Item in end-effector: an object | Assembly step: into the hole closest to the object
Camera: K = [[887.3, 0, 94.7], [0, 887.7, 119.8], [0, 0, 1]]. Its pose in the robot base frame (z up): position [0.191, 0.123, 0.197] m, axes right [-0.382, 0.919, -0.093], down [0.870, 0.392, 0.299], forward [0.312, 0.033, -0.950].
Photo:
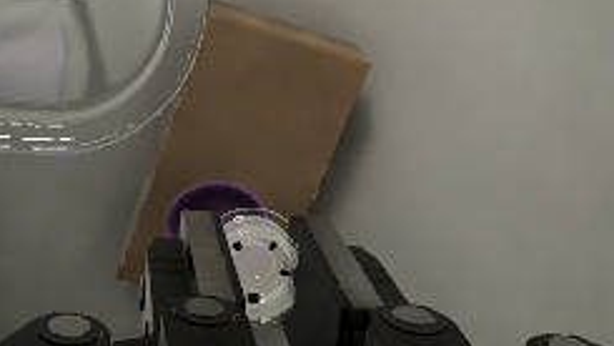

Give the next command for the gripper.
Tilt the object's rear end 6° away from the camera, pivoting on its leading end. Move the object 6 mm left and 5 mm away from the camera. Then push it straight in.

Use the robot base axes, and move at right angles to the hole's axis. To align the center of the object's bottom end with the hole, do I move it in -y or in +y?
-y

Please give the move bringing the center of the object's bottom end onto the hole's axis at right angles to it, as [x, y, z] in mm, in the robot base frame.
[7.8, -2.4, 0.0]

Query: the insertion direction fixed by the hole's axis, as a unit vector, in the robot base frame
[0.00, 0.00, -1.00]
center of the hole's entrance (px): [216, 230]
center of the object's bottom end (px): [250, 254]
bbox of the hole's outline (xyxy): [167, 184, 266, 274]
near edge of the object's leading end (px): [244, 205]
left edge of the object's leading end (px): [199, 260]
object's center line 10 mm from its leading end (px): [255, 273]
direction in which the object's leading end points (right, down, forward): [0.09, -0.19, 0.98]
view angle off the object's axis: 20°
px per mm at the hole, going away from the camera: 4.2
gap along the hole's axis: 24 mm
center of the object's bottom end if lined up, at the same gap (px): [221, 283]
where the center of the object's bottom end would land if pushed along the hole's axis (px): [242, 204]
